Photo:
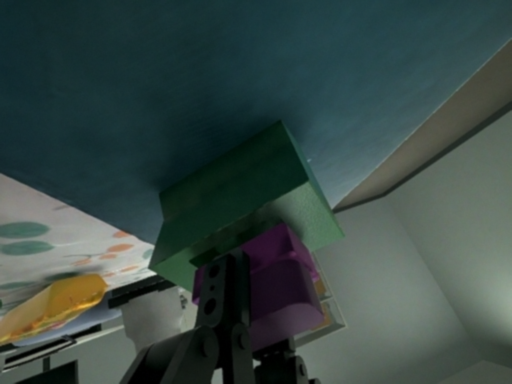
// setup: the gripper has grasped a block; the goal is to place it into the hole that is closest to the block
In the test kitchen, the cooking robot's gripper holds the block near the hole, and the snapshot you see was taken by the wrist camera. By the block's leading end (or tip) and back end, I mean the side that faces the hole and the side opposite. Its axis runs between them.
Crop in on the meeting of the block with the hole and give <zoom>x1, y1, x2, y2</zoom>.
<zoom>120, 134, 370, 384</zoom>
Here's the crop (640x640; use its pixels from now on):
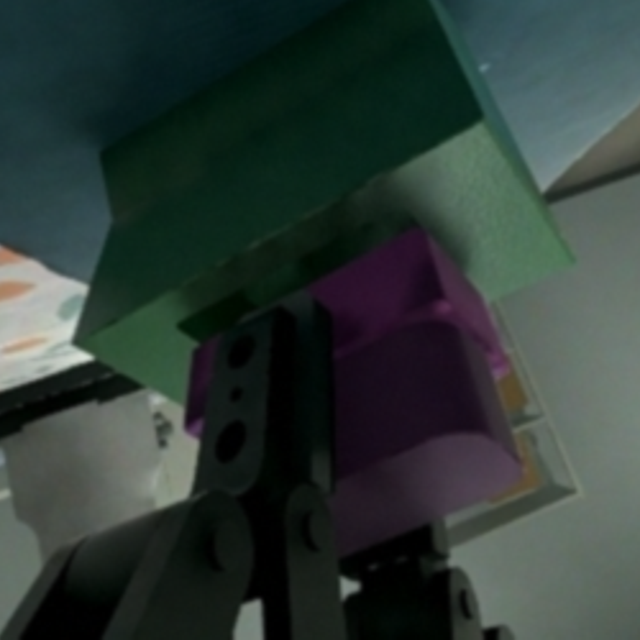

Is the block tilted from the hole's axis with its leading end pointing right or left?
left

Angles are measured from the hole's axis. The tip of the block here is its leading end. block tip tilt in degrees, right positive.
-1.8
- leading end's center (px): (338,325)
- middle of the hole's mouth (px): (322,305)
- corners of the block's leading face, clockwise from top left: (187,351), (420,223), (486,300), (274,405)
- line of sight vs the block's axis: 53.5°
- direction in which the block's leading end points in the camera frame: [-0.11, -0.59, 0.80]

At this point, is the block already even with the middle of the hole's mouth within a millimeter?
no
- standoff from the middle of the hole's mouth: 6.6 mm
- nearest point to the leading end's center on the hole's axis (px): (323,328)
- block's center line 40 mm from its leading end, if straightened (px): (353,511)
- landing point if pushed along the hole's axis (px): (336,302)
